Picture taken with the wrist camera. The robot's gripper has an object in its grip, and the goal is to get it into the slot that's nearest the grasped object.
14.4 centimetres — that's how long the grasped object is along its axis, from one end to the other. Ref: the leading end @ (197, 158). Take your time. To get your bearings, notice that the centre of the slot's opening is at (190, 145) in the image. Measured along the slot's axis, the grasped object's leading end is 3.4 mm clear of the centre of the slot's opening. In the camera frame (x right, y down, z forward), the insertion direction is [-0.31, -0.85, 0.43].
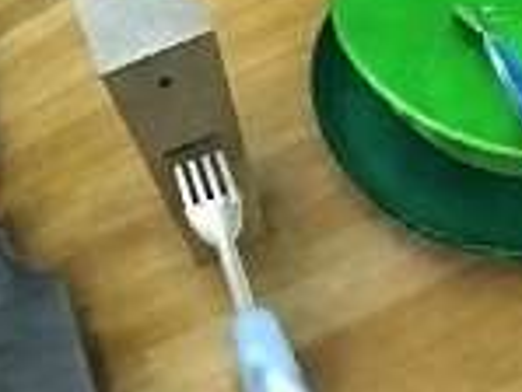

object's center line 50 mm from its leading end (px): (242, 295)
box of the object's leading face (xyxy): [172, 148, 222, 168]
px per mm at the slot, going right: 3.0
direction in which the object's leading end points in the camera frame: [-0.26, -0.90, 0.34]
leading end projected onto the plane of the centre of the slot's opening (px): (194, 150)
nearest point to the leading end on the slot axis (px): (193, 153)
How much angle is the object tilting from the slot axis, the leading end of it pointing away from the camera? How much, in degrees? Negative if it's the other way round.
-5
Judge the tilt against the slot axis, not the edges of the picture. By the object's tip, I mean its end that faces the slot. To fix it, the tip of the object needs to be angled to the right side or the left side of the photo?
It needs to be angled to the left side.
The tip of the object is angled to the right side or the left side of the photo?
It is angled to the right side.
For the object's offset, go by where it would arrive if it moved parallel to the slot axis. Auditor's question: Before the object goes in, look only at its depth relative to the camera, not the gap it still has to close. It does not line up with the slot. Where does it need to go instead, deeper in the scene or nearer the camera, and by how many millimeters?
Nearer the camera, 3.4 mm
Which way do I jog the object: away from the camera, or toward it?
toward
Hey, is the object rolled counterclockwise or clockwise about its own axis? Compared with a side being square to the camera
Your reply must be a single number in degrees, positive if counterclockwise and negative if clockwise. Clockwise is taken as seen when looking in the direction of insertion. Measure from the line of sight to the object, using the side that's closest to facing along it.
+1
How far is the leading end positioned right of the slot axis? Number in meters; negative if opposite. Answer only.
+0.0007
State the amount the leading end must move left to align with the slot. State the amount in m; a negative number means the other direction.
+0.0007
